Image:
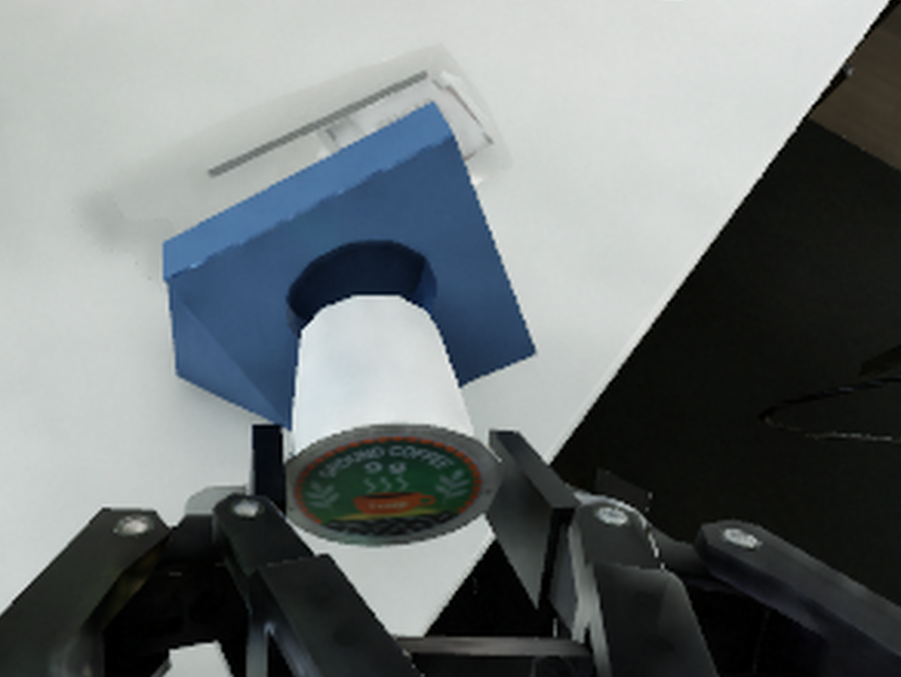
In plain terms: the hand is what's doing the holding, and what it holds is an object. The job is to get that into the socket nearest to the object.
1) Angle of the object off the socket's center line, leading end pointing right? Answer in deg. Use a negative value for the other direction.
7.1
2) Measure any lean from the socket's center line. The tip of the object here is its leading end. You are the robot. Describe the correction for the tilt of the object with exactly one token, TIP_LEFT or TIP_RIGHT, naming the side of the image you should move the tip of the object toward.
TIP_LEFT
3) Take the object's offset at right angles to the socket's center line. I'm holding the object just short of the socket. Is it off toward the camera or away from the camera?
It's off away from the camera.
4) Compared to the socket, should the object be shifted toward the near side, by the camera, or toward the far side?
Toward the near side, 12.0 mm.
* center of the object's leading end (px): x=367, y=343
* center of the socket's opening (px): x=361, y=302
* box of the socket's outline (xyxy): [286, 240, 437, 356]
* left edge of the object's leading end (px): x=300, y=357
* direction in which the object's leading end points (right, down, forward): [0.01, -0.72, 0.70]
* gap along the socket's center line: 3.0 mm
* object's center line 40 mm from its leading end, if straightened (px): x=405, y=465
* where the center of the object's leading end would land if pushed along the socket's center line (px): x=365, y=335
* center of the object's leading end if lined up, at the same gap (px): x=363, y=310
